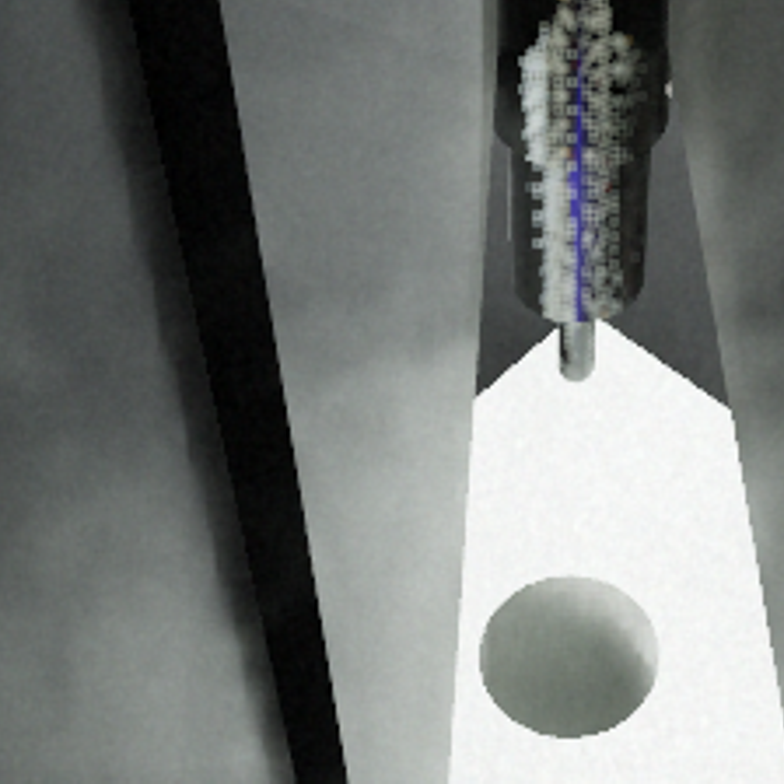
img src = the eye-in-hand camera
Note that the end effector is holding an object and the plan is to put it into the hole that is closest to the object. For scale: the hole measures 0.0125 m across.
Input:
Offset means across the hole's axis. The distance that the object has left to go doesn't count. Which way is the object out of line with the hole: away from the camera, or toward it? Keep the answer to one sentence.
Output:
It is out of line away from the camera.
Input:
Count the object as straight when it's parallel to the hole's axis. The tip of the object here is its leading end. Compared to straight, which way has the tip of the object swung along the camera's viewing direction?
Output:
Toward the camera
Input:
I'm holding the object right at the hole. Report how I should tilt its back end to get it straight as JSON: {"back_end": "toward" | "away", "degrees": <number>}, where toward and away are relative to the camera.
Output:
{"back_end": "toward", "degrees": 4}
